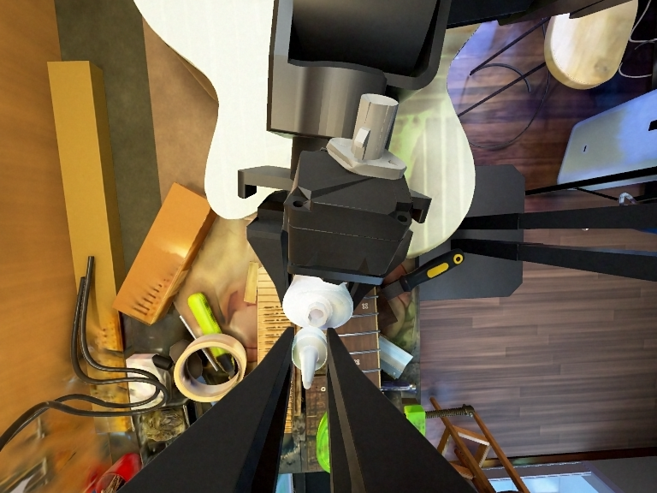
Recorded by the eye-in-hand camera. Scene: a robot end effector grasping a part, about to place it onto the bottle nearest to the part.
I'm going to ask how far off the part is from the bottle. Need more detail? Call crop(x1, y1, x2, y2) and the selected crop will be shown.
crop(240, 240, 420, 420)
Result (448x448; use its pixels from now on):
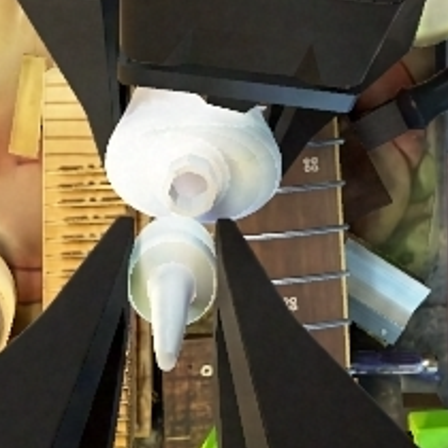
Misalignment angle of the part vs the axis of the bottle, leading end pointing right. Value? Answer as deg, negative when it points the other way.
-1
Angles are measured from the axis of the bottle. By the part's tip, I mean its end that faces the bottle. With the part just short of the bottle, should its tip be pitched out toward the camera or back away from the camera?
Out toward the camera
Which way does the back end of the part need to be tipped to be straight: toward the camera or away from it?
The back end needs to be tipped away from the camera.
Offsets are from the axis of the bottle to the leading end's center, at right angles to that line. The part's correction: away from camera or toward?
Toward the camera.
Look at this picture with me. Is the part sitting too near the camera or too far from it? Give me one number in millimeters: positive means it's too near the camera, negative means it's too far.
-6.1 mm
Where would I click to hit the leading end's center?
[174, 258]
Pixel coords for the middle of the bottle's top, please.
[189, 191]
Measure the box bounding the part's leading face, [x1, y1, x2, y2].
[131, 215, 216, 302]
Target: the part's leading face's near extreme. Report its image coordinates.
[177, 215]
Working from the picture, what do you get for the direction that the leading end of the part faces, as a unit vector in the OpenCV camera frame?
[-0.05, 0.06, 1.00]
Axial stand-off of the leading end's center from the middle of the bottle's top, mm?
18.3 mm
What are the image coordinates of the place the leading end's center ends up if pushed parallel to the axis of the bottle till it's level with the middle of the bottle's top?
[178, 217]
